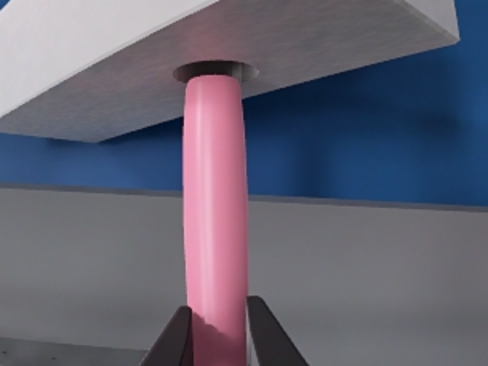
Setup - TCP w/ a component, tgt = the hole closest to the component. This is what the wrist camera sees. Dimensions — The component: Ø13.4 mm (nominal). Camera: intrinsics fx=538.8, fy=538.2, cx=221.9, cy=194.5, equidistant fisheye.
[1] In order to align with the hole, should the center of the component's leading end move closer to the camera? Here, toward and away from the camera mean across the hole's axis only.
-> Yes
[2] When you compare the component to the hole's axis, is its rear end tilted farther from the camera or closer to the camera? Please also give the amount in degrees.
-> 0.7° farther
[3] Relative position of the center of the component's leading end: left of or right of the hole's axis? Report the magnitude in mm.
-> 1 mm left
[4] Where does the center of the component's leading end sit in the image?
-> (212, 81)
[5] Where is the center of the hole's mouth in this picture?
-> (215, 74)
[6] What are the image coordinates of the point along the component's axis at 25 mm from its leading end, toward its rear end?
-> (215, 197)
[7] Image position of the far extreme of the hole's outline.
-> (215, 86)
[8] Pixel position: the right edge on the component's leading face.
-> (240, 81)
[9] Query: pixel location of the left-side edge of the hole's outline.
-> (172, 75)
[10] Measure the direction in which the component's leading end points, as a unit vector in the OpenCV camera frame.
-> [-0.02, -1.00, 0.07]
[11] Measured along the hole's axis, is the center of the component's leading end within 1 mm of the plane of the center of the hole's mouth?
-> Yes
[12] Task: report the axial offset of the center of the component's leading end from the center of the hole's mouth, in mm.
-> 0
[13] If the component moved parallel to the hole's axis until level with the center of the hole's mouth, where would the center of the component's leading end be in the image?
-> (212, 80)
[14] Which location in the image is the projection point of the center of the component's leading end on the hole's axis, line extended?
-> (215, 75)
